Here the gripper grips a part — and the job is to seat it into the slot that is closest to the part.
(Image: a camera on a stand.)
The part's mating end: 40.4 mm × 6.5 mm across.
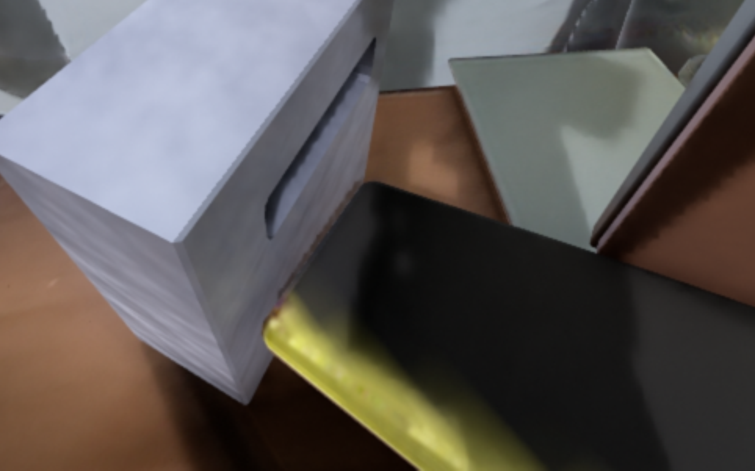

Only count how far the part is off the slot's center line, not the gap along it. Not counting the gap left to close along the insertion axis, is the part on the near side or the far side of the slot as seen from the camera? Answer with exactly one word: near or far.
far

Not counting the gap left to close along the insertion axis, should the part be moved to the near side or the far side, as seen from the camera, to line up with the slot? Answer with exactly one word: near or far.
near

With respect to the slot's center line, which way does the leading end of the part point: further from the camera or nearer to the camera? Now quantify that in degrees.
9° further

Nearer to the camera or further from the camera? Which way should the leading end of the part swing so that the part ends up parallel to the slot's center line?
nearer
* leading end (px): (315, 252)
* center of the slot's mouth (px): (327, 128)
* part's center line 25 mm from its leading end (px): (451, 322)
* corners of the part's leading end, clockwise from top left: (362, 175), (362, 195), (260, 343), (253, 328)
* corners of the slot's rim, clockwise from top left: (377, 31), (370, 78), (268, 246), (263, 205)
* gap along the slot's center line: 5 mm
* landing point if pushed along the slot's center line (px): (290, 241)
